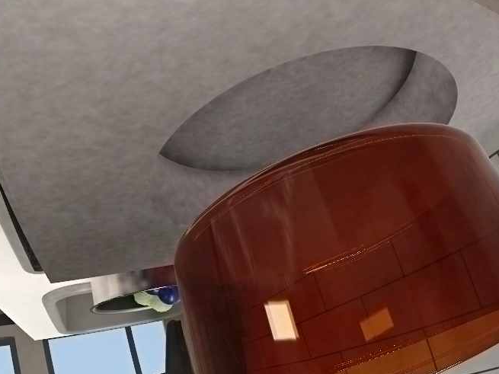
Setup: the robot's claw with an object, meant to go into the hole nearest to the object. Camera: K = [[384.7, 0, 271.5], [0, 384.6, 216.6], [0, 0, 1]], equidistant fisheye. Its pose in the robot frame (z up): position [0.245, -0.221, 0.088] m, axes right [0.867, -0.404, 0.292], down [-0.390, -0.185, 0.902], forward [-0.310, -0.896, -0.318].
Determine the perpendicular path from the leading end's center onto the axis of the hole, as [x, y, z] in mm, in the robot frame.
[0.2, 0.0, 0.0]

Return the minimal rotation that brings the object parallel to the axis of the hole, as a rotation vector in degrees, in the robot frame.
[3, -2, 0]

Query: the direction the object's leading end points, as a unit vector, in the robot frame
[-0.03, -0.05, -1.00]
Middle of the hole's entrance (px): (312, 163)
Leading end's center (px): (331, 217)
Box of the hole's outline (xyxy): [148, 46, 457, 229]
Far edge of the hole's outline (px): (328, 207)
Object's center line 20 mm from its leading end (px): (360, 291)
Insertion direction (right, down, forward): [-0.29, -0.90, 0.32]
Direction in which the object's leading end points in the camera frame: [-0.30, -0.88, 0.37]
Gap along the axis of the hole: 15.8 mm
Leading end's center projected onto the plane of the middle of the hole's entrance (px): (311, 163)
